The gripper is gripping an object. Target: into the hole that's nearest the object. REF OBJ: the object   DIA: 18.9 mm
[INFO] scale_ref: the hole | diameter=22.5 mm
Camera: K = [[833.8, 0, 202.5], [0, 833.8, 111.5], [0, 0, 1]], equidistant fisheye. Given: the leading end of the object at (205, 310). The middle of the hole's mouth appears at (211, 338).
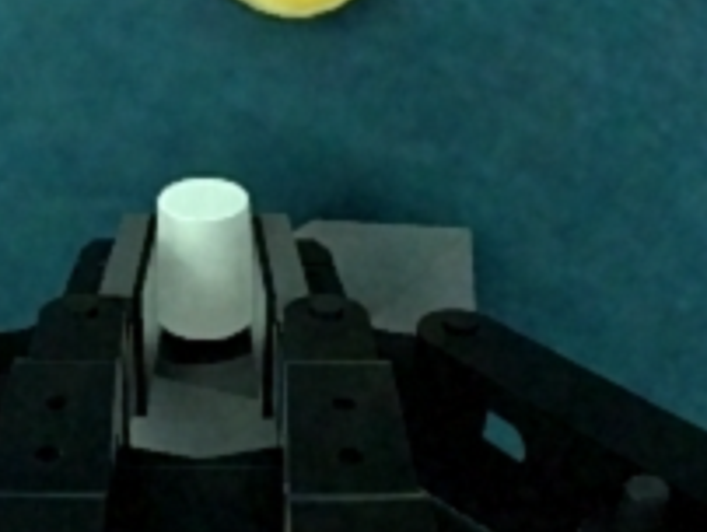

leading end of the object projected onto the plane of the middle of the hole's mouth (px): (209, 338)
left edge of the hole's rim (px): (153, 346)
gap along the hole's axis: 6.0 mm
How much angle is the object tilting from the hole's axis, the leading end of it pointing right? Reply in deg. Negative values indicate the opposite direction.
-6
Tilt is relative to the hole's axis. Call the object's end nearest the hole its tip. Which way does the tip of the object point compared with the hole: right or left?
Left
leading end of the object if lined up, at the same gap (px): (206, 309)
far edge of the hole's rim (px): (207, 316)
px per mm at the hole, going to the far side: 2.1
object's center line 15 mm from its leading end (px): (204, 243)
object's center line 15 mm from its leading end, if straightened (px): (193, 236)
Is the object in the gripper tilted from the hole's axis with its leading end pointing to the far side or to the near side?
far side
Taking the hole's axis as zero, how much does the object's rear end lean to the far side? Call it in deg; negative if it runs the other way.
-14
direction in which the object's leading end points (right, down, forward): [0.01, 0.92, 0.38]
